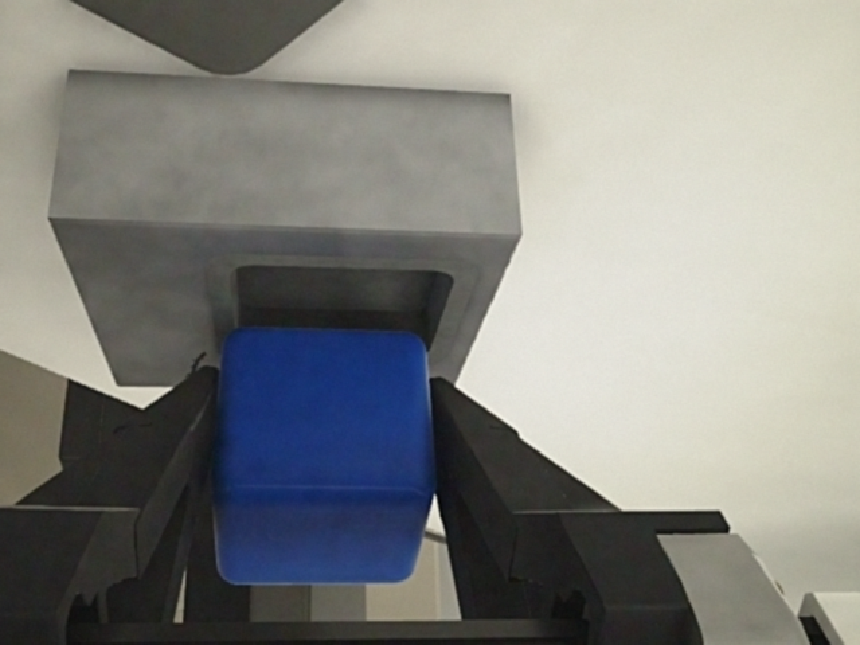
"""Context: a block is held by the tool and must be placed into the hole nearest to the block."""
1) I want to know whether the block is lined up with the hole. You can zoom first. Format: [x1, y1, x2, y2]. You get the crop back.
[120, 215, 550, 645]
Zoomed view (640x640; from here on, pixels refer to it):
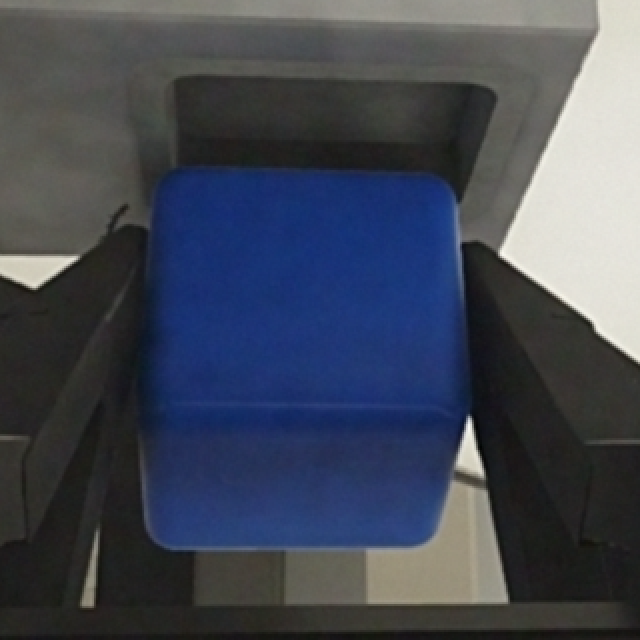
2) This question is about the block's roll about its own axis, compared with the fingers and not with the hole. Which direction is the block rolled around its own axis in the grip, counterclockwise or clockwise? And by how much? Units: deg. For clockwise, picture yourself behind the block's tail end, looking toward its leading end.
0.7° clockwise
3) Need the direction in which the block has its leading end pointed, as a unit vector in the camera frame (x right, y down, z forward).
[-0.07, -0.78, 0.63]
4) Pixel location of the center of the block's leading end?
(301, 244)
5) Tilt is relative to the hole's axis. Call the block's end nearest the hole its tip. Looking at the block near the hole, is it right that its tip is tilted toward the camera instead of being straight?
No
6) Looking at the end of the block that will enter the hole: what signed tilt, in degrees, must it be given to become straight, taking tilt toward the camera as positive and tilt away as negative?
14.7°
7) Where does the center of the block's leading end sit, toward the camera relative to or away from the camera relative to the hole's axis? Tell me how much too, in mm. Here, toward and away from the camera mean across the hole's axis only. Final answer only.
20.0 mm away
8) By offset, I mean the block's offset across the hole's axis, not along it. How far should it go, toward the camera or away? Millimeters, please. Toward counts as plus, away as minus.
+20.0 mm
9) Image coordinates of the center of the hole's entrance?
(326, 150)
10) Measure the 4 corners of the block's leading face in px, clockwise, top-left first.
(162, 156), (449, 165), (418, 319), (168, 315)
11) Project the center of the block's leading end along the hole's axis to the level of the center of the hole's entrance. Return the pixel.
(301, 207)
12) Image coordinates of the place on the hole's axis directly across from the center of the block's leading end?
(326, 190)
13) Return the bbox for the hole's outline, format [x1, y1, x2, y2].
[162, 73, 503, 211]
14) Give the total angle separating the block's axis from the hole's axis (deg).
14.7
